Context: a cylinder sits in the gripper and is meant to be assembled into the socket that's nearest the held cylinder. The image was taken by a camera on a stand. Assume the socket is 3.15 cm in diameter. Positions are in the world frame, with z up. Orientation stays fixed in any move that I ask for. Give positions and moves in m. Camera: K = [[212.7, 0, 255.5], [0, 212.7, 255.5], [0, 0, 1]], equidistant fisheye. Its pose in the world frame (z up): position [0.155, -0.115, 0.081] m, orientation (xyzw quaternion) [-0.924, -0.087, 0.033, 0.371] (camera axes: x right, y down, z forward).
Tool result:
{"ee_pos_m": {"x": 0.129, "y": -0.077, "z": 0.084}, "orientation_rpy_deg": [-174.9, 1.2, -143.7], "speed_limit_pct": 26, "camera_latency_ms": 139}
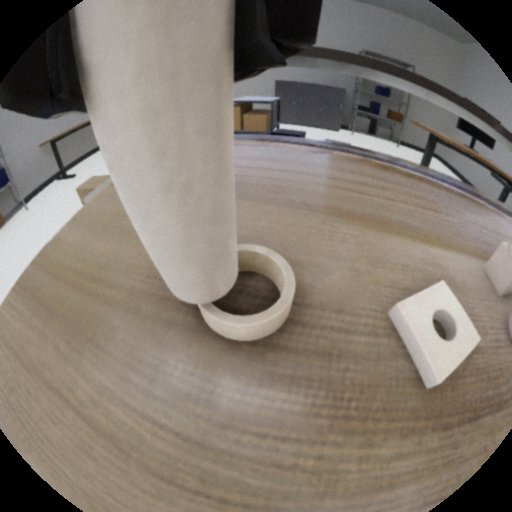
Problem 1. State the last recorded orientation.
[-174.9, 1.2, -143.7]
